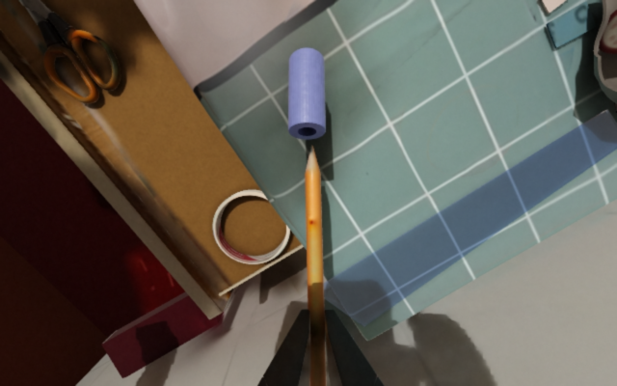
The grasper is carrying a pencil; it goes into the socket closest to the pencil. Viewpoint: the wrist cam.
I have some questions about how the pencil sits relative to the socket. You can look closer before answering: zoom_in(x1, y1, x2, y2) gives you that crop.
zoom_in(250, 90, 360, 200)
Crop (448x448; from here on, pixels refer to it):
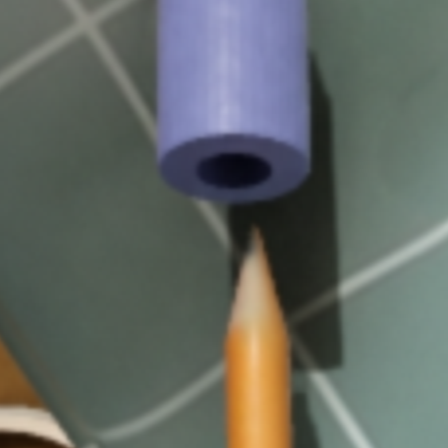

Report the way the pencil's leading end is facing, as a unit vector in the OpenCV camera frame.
[-0.02, -1.00, 0.08]

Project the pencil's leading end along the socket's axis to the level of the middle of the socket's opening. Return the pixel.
[253, 193]

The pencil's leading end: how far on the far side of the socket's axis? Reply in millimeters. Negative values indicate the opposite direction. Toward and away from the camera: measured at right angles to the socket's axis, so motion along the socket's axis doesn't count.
+6.0

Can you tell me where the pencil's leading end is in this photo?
[254, 225]

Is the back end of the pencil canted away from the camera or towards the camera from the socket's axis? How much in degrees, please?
4° away

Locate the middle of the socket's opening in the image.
[233, 171]

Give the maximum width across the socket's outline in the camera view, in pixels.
77

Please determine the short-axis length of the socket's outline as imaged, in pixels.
35
